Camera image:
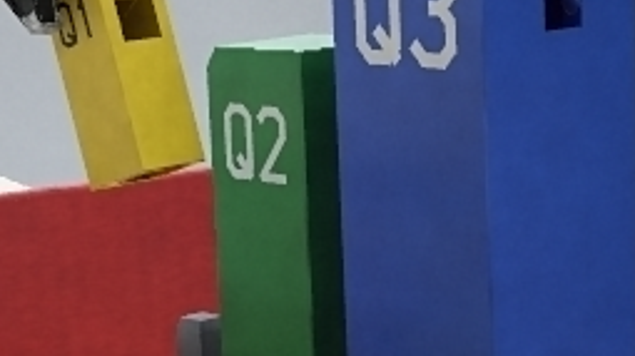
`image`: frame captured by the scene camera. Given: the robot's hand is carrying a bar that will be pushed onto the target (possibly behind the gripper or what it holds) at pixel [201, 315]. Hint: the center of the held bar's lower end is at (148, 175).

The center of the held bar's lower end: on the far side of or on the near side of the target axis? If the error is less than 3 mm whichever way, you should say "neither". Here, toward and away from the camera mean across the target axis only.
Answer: neither
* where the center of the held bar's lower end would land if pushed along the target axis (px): (157, 318)
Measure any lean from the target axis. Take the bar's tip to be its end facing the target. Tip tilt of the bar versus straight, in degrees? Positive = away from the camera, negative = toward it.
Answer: -13°
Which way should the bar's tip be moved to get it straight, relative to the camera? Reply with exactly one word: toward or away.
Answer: away
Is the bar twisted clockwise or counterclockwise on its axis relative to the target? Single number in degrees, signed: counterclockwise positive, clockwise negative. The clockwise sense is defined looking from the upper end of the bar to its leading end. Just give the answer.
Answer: 5
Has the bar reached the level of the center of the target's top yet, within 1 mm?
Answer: no
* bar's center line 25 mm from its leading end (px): (110, 27)
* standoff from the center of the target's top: 23.8 mm
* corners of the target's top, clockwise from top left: (176, 316), (204, 310), (226, 315), (198, 321)
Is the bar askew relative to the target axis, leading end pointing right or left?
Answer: right
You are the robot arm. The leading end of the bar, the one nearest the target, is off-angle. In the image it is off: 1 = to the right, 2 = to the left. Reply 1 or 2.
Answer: 1
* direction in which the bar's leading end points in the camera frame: [0.25, 0.97, -0.01]
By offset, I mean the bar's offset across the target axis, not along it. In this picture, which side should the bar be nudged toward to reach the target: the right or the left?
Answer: It should be nudged toward the right.
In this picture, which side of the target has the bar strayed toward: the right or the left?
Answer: It has strayed toward the left.
